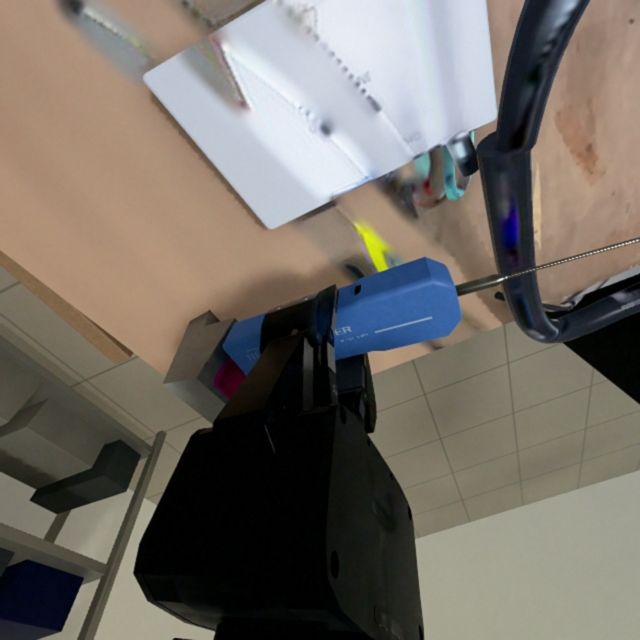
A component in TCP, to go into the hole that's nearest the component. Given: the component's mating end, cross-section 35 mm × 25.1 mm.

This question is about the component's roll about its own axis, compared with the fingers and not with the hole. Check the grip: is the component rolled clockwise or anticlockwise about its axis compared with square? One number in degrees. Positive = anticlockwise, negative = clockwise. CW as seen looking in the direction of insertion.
0
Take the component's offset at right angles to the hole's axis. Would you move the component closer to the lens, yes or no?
No
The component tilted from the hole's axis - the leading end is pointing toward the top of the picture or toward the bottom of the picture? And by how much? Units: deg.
4 degrees down
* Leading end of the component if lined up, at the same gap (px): (248, 382)
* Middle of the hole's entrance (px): (243, 383)
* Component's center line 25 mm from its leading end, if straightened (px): (269, 346)
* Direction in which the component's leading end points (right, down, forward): [-0.90, 0.26, 0.36]
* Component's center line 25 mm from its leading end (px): (272, 343)
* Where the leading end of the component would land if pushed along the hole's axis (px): (236, 353)
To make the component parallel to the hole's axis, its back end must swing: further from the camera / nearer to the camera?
Nearer
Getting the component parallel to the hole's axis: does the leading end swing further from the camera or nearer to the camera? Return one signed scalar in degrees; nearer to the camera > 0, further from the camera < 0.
-8
